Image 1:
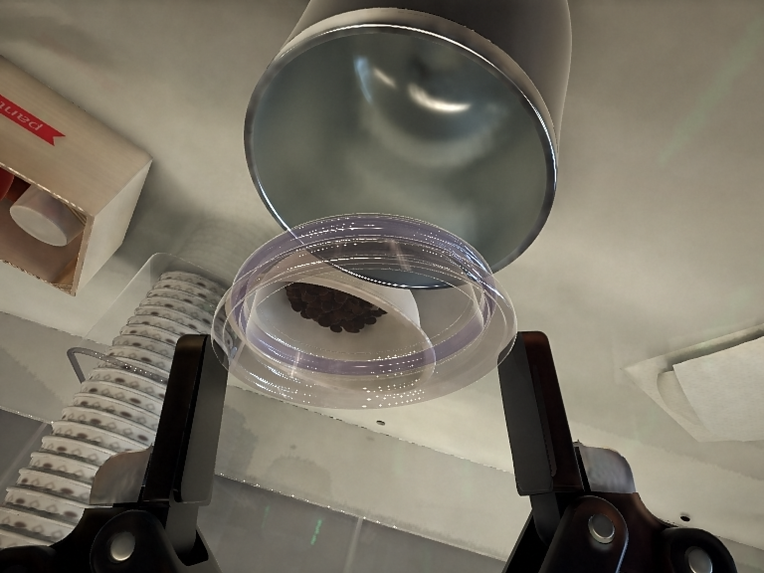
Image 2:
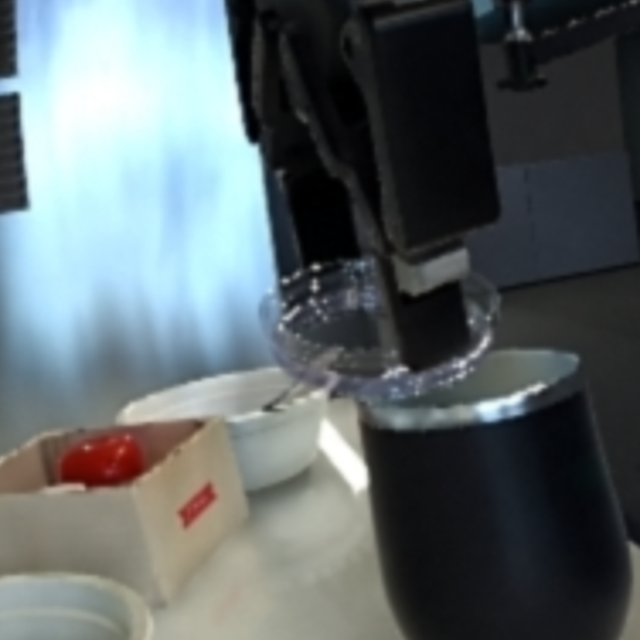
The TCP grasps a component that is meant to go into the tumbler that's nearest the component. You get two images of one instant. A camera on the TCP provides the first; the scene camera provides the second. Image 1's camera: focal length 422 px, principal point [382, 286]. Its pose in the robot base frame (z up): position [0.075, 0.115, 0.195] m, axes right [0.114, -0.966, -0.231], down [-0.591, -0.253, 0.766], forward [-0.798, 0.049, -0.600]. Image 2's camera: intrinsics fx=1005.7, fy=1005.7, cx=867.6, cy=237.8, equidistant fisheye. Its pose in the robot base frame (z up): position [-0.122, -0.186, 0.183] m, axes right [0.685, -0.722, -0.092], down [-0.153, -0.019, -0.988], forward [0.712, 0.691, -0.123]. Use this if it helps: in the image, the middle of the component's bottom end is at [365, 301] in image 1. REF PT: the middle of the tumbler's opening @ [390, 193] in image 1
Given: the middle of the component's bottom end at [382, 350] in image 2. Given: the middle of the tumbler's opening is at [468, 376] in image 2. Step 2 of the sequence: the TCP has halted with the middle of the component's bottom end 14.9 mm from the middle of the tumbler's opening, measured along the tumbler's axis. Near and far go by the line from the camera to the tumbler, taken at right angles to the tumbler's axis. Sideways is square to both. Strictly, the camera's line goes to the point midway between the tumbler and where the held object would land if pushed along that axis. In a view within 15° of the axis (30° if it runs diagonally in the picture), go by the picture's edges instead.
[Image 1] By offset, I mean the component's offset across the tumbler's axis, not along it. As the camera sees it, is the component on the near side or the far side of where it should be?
the far side
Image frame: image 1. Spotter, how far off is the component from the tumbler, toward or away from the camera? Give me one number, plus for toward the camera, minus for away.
-28.2 mm
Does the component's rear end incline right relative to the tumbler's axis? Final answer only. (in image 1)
Yes
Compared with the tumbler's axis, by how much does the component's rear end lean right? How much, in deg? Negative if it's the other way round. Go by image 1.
16
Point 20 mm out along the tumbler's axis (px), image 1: [371, 248]
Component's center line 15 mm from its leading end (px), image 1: [366, 347]
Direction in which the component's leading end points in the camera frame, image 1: [-0.05, -0.80, 0.60]
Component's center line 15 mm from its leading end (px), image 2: [379, 306]
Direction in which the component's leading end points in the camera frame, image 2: [-0.13, 0.95, 0.30]
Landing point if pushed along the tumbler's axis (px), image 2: [390, 395]
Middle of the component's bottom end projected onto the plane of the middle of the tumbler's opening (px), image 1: [377, 263]
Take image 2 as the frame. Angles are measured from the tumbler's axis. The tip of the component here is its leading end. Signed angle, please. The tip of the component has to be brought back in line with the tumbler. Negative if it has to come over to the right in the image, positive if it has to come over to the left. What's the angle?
-6°
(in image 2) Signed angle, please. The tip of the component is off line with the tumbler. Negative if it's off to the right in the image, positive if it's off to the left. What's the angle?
6°
